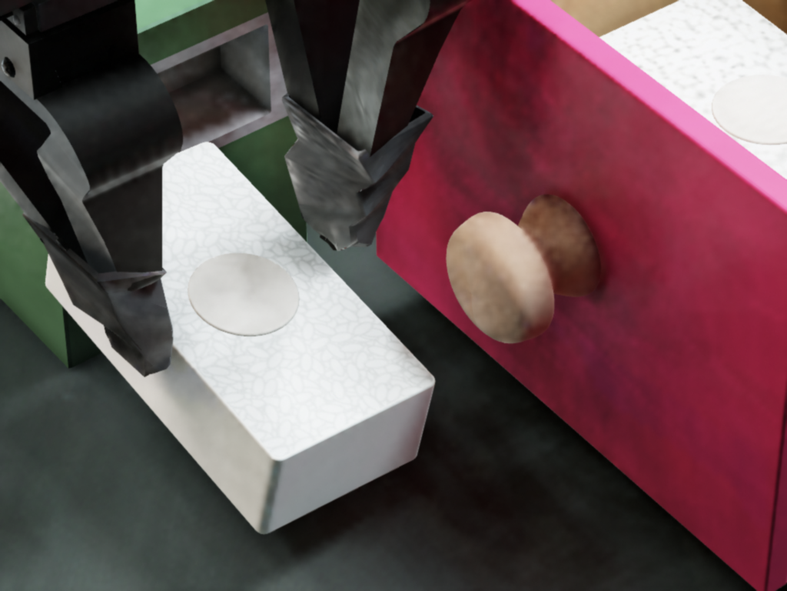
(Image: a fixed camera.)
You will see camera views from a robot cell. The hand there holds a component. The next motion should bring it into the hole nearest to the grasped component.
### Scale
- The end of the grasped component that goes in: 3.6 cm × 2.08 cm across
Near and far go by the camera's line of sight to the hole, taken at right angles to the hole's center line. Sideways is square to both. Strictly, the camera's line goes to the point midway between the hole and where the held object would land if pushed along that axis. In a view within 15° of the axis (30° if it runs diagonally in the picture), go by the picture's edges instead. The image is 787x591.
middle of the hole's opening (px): [189, 105]
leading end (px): [125, 210]
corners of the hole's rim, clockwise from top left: [103, 97], [268, 23], [271, 112], [111, 187]
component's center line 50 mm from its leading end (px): [284, 384]
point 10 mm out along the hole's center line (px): [219, 132]
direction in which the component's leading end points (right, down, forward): [-0.61, -0.64, 0.47]
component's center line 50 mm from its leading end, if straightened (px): [280, 358]
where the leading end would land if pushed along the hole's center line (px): [108, 193]

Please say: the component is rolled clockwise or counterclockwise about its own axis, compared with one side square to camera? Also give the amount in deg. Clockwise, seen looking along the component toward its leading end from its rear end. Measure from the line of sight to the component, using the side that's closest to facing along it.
clockwise, 33°

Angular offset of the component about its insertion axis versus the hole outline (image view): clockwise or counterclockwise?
clockwise

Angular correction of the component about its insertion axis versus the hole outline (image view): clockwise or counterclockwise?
counterclockwise

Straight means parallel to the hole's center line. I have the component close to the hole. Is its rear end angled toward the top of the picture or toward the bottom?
Bottom

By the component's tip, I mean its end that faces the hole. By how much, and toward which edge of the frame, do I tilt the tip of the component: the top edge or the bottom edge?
4° toward the bottom edge

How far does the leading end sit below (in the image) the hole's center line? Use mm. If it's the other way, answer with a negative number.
22.6

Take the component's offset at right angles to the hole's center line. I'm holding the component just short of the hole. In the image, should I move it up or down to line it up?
up

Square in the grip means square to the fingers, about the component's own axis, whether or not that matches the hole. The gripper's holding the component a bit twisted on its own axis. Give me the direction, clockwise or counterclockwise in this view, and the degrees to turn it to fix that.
Counterclockwise, 6°

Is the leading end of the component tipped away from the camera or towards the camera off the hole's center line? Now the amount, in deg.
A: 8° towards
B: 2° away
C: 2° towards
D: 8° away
A

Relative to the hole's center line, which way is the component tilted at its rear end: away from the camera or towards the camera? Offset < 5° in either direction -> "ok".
away
